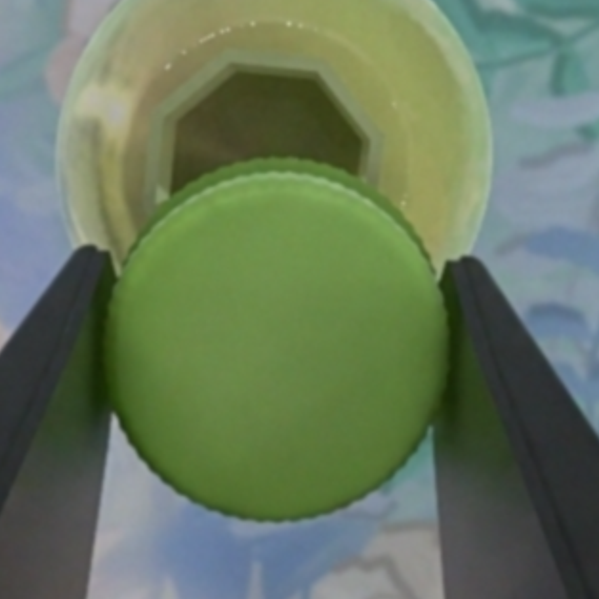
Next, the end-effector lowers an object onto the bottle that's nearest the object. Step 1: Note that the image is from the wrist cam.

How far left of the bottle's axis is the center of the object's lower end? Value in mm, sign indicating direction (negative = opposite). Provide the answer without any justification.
-1.7
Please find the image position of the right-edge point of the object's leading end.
(444,327)
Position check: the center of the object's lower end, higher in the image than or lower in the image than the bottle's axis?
lower
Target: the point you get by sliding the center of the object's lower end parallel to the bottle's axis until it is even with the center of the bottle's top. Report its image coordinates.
(277,310)
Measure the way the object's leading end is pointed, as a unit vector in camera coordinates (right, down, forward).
[0.05, -0.18, 0.98]
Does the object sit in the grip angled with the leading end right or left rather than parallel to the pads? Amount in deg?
0°
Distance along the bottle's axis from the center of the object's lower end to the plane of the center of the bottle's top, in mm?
Unclear when looking along the axis: about 4 to 18 mm. A side view would help.
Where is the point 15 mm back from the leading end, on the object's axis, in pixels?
(275,351)
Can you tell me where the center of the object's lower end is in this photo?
(275,325)
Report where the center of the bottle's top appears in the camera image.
(262,172)
